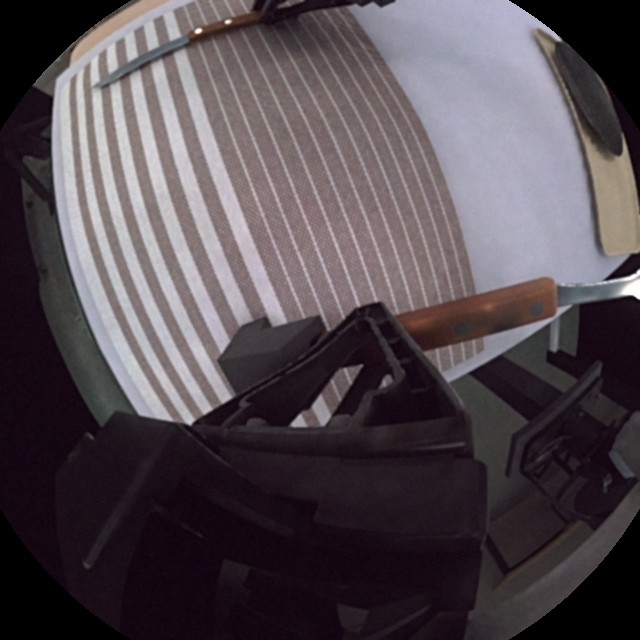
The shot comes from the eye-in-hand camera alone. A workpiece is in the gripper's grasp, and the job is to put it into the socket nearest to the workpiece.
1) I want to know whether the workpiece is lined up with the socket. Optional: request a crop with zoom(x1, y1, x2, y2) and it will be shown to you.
zoom(300, 280, 450, 430)
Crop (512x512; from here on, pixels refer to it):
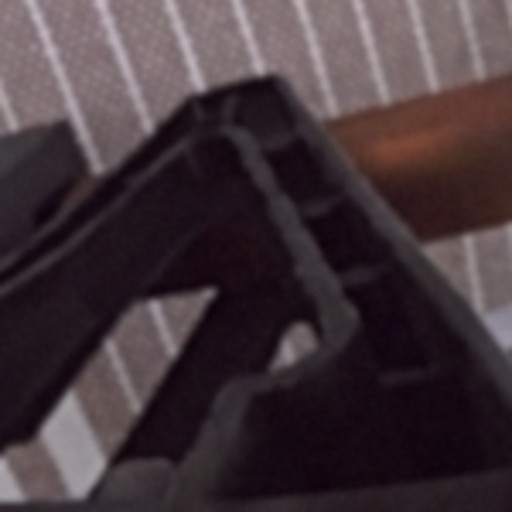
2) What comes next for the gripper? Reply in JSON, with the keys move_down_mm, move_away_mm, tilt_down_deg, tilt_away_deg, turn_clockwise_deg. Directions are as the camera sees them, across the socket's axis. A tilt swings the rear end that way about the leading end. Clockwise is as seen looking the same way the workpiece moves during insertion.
{"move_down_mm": 0.1, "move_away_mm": 1.7, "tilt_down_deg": 1, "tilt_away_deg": 0, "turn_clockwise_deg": 12}
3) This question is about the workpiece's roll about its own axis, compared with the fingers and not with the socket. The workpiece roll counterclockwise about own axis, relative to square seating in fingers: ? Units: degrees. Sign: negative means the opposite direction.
-1.8
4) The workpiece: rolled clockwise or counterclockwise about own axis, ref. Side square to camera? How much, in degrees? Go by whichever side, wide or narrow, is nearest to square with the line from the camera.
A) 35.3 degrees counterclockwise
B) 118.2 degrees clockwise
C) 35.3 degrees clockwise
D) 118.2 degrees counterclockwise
A
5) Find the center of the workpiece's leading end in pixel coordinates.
(84, 244)
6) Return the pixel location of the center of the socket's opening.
(75, 246)
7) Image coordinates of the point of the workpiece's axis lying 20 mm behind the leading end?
(224, 217)
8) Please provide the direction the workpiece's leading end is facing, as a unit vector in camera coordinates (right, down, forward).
[-0.81, 0.22, 0.54]
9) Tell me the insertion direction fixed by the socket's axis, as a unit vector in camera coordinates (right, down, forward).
[-0.81, 0.20, 0.54]
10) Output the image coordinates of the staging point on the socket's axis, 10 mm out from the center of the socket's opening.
(140, 235)
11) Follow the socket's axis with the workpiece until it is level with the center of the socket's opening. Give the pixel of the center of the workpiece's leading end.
(68, 246)
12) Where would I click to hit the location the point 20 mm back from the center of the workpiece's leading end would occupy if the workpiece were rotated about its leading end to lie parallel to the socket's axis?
(224, 220)
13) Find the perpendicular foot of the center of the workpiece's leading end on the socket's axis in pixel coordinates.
(92, 243)
